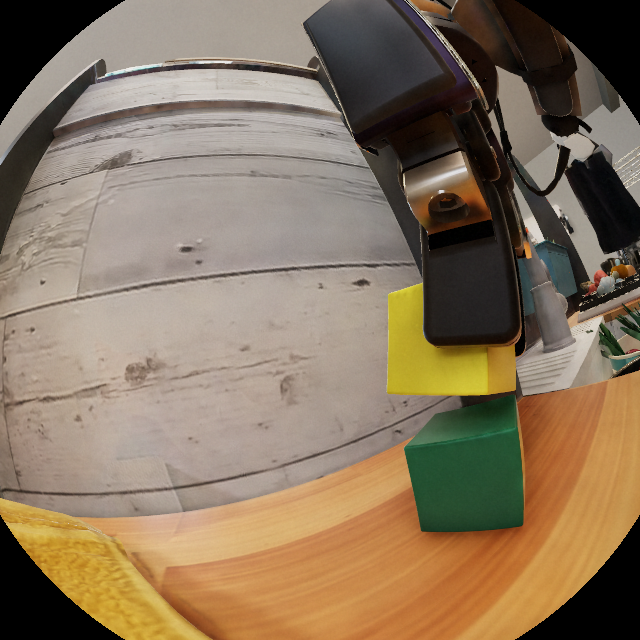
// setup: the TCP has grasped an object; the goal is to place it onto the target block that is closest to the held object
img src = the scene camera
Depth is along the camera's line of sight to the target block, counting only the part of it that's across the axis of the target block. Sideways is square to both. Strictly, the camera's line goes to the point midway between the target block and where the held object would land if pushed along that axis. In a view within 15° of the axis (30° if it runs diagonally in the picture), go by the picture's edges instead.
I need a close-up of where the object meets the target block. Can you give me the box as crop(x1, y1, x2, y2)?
crop(340, 260, 590, 510)
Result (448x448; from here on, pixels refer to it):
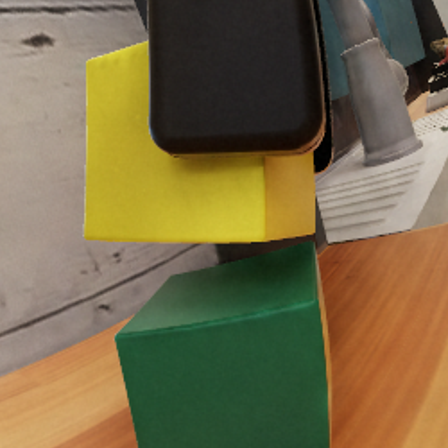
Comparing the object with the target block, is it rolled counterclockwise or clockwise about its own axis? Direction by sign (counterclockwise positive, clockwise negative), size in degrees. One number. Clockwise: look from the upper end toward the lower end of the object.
-13.4
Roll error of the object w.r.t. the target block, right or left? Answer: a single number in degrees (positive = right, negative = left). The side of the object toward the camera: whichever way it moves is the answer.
-13.4
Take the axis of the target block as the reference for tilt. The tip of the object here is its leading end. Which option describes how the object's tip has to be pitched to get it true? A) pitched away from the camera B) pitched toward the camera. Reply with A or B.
A
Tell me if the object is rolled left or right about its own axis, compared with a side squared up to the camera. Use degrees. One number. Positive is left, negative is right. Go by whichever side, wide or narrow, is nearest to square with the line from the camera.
25.7
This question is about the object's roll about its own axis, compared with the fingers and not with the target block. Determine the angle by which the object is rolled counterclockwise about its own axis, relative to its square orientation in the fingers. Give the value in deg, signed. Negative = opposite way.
-8.7
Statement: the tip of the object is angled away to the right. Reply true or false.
false
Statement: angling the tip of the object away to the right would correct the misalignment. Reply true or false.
true
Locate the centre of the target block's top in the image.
[227, 285]
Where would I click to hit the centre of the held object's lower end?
[208, 239]
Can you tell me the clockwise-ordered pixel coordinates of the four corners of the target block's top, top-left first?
[168, 274], [314, 237], [319, 299], [110, 336]
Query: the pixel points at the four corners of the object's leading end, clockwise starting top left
[81, 240], [175, 237], [316, 233], [264, 242]
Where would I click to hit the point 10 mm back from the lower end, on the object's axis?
[209, 176]
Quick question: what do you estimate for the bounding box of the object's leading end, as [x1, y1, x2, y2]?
[81, 233, 316, 242]
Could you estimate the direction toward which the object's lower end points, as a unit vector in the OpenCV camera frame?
[-0.06, 0.97, -0.25]
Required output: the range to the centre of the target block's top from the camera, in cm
7.8 cm
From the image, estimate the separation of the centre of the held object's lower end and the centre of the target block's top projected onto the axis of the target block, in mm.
7.9 mm
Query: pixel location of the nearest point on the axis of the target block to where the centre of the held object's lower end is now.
[217, 238]
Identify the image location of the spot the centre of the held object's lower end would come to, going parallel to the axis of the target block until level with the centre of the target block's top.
[219, 286]
